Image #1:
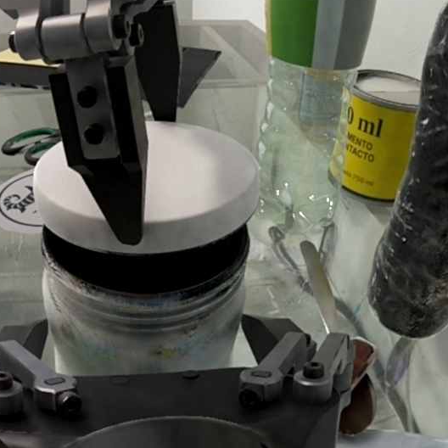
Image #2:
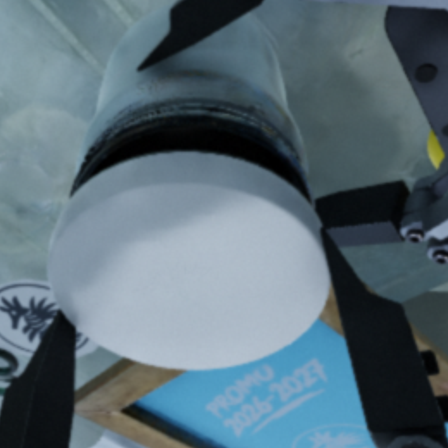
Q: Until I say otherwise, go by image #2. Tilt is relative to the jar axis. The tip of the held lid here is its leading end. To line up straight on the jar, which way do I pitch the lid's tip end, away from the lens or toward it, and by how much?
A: Away from the lens, 3°
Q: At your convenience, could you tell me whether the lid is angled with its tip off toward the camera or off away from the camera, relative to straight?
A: Toward
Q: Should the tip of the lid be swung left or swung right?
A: It should be swung left.
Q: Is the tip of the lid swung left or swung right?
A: It's swung right.
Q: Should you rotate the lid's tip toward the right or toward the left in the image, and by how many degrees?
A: Toward the left, 2°
